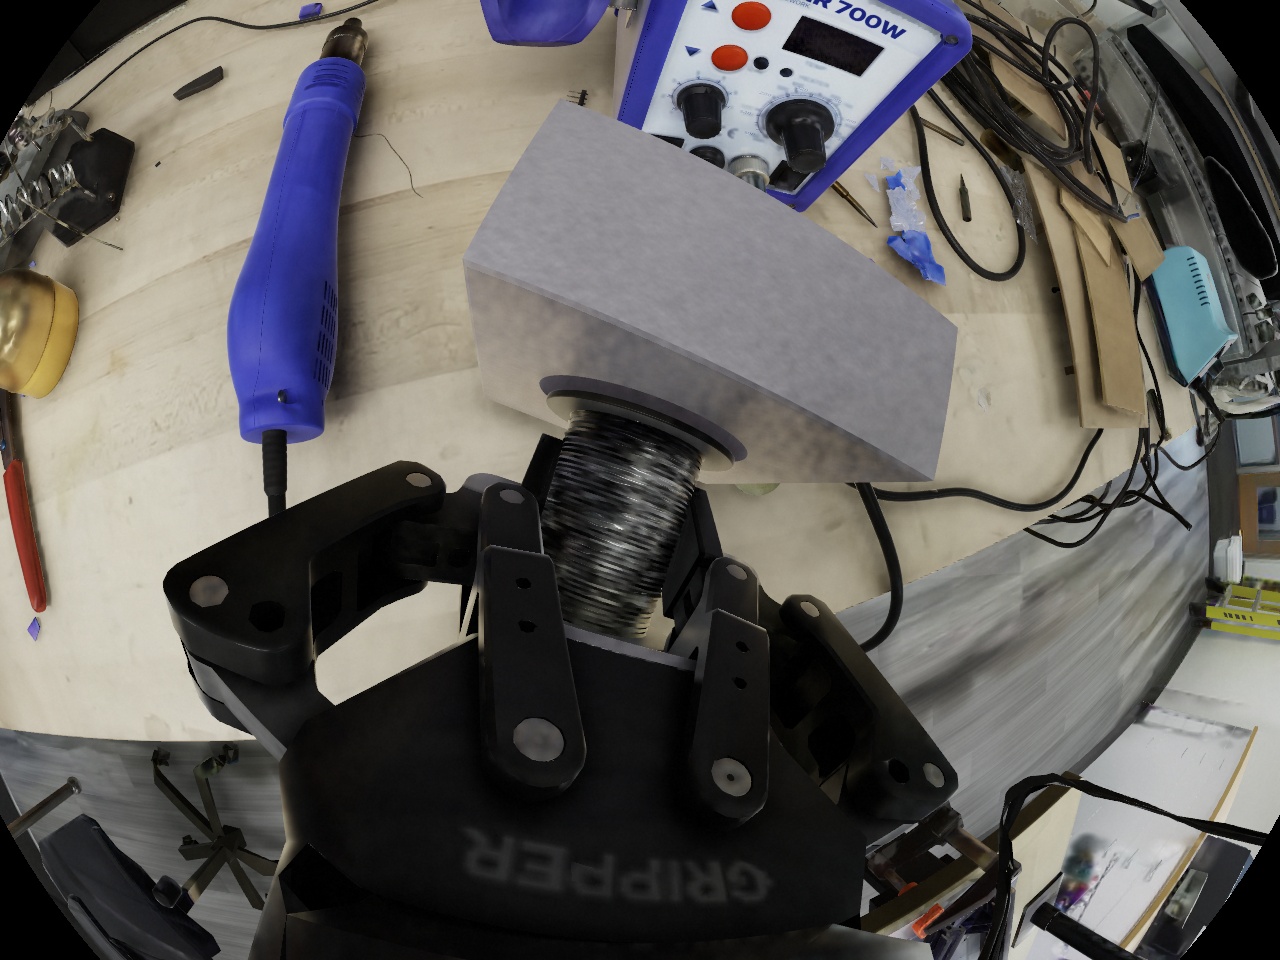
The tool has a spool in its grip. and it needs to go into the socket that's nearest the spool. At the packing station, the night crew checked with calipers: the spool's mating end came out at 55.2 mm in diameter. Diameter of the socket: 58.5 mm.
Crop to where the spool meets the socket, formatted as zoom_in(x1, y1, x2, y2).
zoom_in(480, 320, 880, 720)
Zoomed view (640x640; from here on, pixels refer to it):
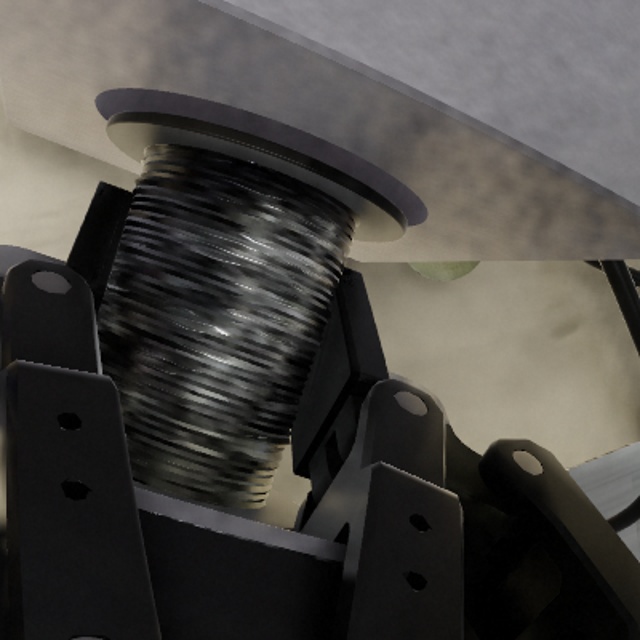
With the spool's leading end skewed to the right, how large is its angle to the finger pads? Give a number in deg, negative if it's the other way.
1
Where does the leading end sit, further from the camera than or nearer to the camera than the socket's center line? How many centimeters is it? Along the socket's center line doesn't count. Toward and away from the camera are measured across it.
0.63 cm further
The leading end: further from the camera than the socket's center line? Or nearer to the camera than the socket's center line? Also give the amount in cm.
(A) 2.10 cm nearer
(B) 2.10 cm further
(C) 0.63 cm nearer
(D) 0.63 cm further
D
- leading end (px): (256, 176)
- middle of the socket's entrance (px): (259, 164)
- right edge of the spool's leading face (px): (403, 230)
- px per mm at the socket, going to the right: 6.0
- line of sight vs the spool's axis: 78°
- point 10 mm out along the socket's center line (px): (239, 220)
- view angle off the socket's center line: 78°
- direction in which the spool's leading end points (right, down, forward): [0.33, -0.94, 0.11]
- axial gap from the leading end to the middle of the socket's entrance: 0.09 cm
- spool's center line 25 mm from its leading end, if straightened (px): (208, 312)
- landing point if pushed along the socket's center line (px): (258, 172)
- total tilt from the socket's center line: 0°
